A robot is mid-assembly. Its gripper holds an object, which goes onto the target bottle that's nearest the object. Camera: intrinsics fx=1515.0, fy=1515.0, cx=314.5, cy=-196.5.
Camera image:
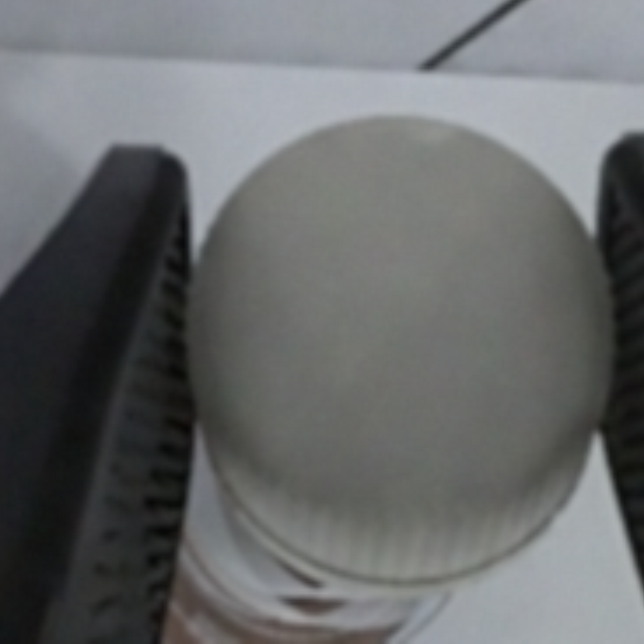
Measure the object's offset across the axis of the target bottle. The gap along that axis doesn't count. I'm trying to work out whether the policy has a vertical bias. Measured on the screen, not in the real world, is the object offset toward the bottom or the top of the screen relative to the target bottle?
Top
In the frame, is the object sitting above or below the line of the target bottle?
Above
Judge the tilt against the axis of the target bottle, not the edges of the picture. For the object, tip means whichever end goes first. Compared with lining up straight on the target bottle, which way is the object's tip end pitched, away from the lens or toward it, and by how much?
Away from the lens, 15°
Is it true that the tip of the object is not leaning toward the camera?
Yes
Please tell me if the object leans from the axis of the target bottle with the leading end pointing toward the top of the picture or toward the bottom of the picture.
down
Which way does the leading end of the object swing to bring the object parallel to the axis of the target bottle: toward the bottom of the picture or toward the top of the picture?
up
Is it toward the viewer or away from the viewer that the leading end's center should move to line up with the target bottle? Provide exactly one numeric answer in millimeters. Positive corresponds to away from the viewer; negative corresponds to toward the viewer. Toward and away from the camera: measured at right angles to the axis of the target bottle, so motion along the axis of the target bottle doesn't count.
-0.7
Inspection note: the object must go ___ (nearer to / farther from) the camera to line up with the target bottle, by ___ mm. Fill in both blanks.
Nearer to, 0.7 mm
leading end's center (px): (395, 381)
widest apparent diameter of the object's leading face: 404 px
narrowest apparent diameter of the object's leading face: 391 px
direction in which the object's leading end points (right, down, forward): [0.02, 0.67, 0.74]
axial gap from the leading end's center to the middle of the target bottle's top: 9.5 mm
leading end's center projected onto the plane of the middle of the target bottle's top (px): (356, 392)
